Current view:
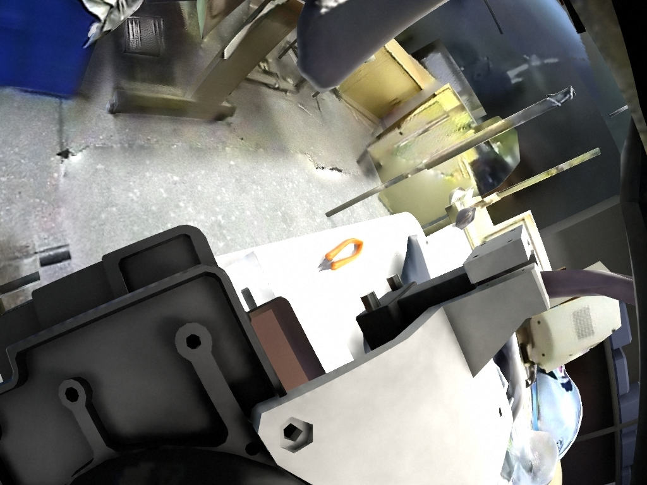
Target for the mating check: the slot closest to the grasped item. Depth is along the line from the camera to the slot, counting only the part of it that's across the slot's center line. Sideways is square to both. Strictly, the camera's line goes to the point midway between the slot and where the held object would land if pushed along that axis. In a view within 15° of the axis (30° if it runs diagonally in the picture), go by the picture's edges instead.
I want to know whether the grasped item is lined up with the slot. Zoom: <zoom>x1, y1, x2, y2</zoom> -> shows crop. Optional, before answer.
<zoom>170, 225, 430, 485</zoom>
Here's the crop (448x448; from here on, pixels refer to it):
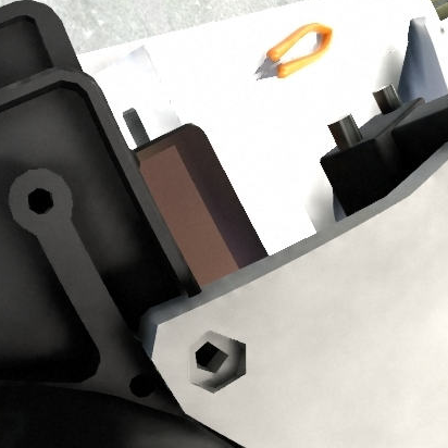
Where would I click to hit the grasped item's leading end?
(238, 212)
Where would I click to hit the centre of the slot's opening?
(168, 194)
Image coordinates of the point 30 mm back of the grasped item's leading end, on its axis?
(198, 245)
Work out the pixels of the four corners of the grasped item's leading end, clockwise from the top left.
(187, 133), (204, 125), (288, 287), (270, 292)
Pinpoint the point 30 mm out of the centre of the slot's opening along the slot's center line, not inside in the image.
(119, 225)
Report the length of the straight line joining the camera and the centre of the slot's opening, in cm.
25.0 cm
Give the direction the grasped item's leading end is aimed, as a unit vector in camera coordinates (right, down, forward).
[0.42, -0.12, 0.90]
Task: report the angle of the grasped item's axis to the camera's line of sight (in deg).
37.2°
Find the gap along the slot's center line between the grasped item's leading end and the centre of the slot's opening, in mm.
1.4 mm
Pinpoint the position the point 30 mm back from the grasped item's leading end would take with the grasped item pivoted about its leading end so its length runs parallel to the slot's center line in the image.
(189, 249)
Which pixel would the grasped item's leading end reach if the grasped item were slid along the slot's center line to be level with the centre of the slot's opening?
(240, 210)
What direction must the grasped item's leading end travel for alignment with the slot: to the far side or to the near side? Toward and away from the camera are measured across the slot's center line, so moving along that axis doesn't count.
far side
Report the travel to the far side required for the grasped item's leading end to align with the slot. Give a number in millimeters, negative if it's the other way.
31.1
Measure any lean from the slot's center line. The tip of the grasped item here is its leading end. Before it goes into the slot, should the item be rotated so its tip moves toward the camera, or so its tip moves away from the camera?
It should be rotated so its tip moves toward the camera.
